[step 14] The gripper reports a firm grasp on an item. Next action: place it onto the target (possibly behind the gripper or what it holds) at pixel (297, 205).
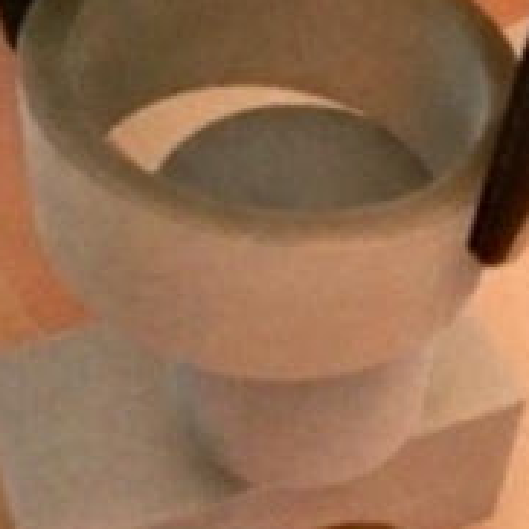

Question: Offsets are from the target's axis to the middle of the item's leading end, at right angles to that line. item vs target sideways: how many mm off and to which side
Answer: 3 mm, left

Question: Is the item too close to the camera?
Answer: Yes.

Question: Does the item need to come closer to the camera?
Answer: No.

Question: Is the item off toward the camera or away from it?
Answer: toward

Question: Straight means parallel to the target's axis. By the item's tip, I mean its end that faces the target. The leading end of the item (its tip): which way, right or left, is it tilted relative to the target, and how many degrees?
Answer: Left, 6°

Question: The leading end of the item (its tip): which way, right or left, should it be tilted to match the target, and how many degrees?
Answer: Right, 6°

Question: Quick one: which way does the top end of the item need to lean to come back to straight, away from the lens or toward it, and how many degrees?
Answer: Toward the lens, 2°

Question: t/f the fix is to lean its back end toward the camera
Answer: true

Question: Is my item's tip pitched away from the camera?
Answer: No.
